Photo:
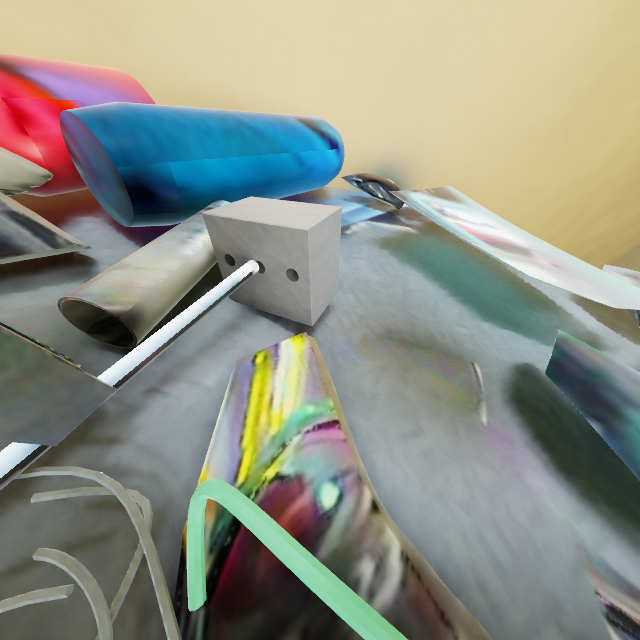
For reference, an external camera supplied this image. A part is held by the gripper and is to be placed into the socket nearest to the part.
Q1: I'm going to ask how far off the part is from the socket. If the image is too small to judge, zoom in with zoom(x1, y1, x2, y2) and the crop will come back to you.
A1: zoom(190, 220, 290, 320)
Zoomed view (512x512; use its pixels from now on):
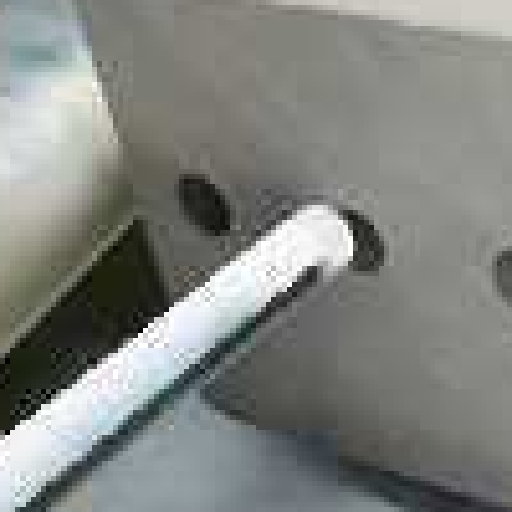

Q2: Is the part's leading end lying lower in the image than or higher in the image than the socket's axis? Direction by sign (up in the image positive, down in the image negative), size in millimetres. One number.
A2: +2.4

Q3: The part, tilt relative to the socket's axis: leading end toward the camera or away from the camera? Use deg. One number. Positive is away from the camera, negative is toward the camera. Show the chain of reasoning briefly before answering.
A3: Leading end at (331, 232)
30 mm back along its center line: (154, 375)
If it were straight, that would be at (146, 355)
The difference has a component of 6.9 px away from the camera
At about 5.21 px/mm, that's 6.9 / 5.21 = 1.3 mm
Its tail end leans asin(1.3 / 30) = 2° that way, so its leading end points toward the camera
Answer: -2

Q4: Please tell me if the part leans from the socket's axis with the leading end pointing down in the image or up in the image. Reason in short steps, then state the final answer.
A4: Leading end at (331, 232)
30 mm back along its center line: (154, 375)
If it were straight, that would be at (146, 355)
The difference has a component of 21.0 px down in the image
At about 10.37 px/mm, that's 21.0 / 10.37 = 2.0 mm
Its tail end leans asin(2.0 / 30) = 4° that way, so its leading end points up in the image
Answer: Up

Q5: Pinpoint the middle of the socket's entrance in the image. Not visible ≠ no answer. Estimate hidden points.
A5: (355, 242)

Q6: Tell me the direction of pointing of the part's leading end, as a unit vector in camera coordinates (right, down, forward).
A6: [0.43, -0.65, 0.63]

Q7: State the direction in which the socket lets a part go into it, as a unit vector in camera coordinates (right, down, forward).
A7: [0.43, -0.59, 0.69]

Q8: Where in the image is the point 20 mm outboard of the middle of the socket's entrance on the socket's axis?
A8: (241, 320)

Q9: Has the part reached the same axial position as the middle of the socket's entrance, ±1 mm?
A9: Yes

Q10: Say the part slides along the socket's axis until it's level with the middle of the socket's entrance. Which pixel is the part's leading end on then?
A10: (336, 229)

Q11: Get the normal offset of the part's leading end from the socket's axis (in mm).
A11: 2.8 mm
